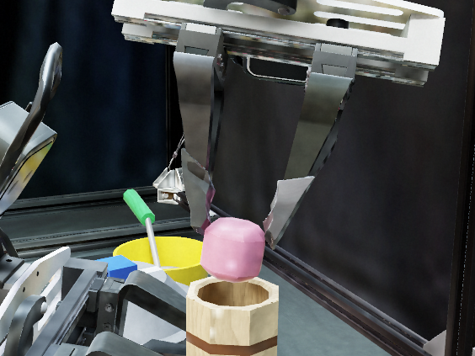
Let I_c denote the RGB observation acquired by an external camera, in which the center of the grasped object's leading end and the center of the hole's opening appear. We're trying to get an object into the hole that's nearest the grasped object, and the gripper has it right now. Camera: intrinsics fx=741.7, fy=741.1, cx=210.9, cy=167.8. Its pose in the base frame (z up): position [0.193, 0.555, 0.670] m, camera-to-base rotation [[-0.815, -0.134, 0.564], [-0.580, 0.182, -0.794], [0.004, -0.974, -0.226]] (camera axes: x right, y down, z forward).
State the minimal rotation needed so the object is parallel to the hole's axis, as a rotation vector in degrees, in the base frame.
[-7, 5, 0]
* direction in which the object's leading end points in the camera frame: [-0.15, 0.97, 0.18]
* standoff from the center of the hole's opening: 8.5 mm
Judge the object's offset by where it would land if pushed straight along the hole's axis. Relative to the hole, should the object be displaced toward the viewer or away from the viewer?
Away from the viewer
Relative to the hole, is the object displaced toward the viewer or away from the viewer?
Toward the viewer
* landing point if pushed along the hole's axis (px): (229, 292)
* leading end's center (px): (229, 275)
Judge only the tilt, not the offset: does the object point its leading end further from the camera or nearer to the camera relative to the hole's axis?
nearer
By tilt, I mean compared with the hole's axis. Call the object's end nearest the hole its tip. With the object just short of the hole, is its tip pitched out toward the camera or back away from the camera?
Out toward the camera
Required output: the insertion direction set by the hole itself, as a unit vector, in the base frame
[0.00, 0.00, -1.00]
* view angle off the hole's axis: 68°
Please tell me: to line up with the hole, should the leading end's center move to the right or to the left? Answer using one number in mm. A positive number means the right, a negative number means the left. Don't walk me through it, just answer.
2.1
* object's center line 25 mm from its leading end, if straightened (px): (229, 223)
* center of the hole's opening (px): (233, 291)
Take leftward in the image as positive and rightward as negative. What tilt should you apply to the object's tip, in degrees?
-8°
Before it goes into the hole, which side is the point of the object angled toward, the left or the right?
It's angled toward the left.
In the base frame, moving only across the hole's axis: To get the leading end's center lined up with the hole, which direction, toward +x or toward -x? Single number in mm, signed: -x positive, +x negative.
0.5
